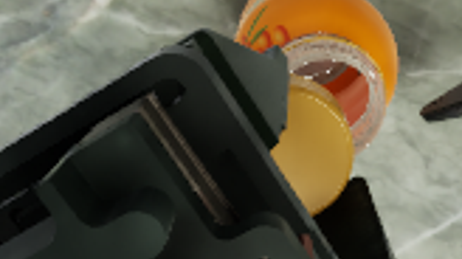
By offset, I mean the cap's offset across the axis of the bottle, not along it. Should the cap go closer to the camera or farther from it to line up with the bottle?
Closer

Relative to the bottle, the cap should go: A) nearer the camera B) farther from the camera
A

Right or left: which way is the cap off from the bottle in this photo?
It's off to the left.

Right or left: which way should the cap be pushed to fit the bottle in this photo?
It should be pushed to the right.

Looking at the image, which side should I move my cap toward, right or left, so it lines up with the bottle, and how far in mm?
Right, 14.6 mm
